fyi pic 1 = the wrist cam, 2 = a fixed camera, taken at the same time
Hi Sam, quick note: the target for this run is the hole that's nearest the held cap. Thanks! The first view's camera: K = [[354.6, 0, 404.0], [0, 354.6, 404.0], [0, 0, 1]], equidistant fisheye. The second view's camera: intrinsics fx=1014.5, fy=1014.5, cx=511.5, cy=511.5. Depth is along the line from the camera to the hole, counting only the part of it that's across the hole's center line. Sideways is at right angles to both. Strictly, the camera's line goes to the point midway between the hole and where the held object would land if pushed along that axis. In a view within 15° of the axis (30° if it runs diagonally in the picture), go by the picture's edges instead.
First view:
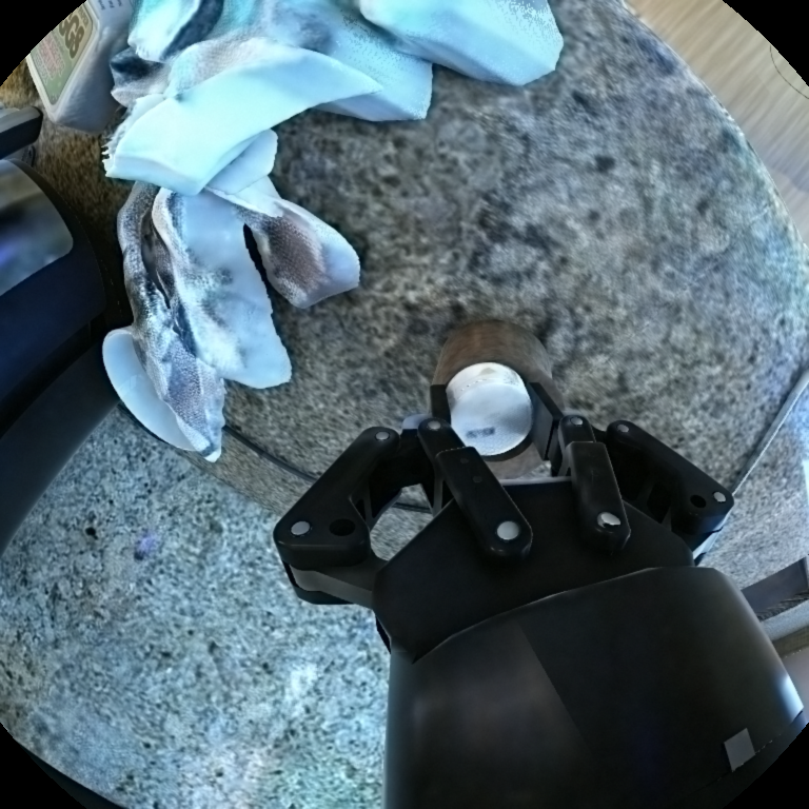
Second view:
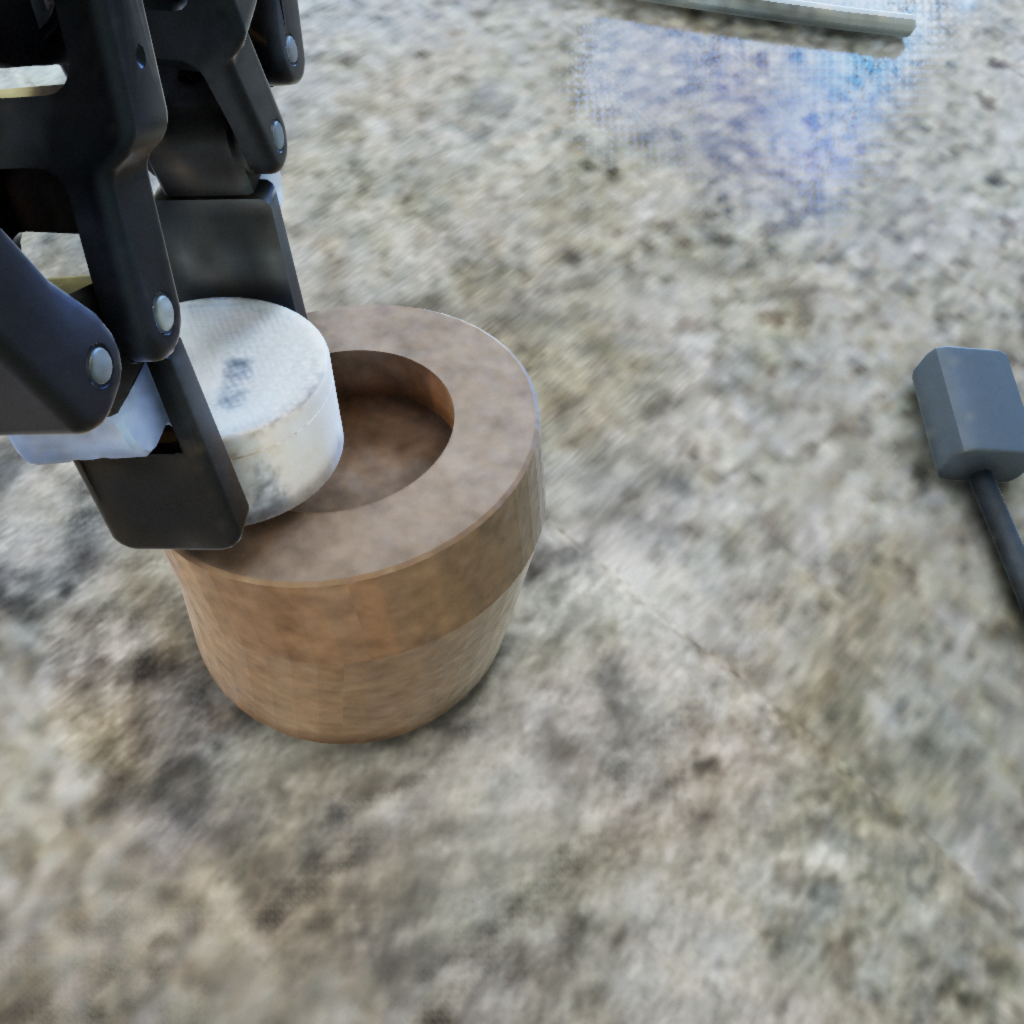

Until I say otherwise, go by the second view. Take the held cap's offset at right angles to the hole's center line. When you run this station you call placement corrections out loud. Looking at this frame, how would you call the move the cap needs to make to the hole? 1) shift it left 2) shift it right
2

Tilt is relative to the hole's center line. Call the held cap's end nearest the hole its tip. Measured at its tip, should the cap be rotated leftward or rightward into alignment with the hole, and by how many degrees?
Rightward, 6°
